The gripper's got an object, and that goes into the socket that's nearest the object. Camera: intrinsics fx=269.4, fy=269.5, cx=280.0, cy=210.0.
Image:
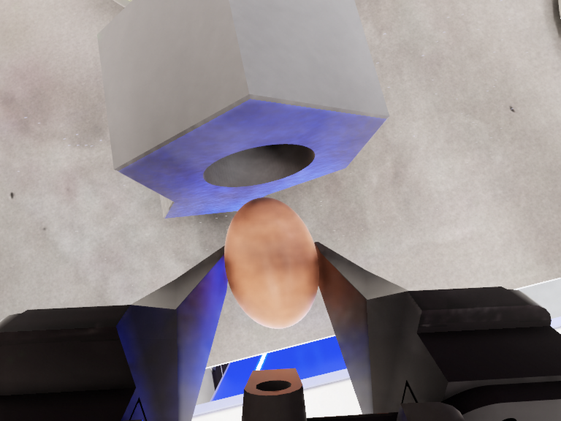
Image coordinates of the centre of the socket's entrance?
(260, 169)

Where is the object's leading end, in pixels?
(257, 198)

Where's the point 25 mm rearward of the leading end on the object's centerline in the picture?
(269, 250)

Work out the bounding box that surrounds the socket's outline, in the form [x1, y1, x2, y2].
[203, 144, 314, 187]

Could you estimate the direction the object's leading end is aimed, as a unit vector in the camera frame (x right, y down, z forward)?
[-0.21, -0.98, -0.03]

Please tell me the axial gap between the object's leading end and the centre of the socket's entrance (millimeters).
10.3

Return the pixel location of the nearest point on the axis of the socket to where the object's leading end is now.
(265, 191)

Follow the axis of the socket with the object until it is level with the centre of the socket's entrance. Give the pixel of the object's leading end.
(253, 177)

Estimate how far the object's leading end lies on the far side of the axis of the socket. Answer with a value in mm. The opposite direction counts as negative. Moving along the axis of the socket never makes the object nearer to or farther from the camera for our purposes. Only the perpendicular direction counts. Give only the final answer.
9.7

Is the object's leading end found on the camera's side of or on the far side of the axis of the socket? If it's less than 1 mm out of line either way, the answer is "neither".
Far side

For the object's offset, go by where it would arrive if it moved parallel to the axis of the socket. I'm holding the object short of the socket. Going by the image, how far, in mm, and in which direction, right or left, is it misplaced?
3.8 mm, left

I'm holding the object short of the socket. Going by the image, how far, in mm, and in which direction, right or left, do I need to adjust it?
3.8 mm, right

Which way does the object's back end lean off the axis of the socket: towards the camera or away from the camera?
Away

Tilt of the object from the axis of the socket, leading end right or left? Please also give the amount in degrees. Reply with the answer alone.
0°
